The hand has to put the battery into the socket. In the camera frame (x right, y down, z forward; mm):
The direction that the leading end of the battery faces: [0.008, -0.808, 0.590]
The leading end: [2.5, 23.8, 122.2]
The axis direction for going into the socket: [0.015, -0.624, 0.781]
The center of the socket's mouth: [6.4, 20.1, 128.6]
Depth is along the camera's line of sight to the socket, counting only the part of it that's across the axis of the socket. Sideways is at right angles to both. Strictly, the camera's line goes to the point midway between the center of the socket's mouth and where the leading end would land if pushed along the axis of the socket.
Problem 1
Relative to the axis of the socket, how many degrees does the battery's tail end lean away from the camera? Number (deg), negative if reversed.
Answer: 15
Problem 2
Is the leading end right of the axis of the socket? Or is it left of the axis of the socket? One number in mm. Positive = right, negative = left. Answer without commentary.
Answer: -4
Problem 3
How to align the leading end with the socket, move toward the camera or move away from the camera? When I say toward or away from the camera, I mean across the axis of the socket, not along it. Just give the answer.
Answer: away
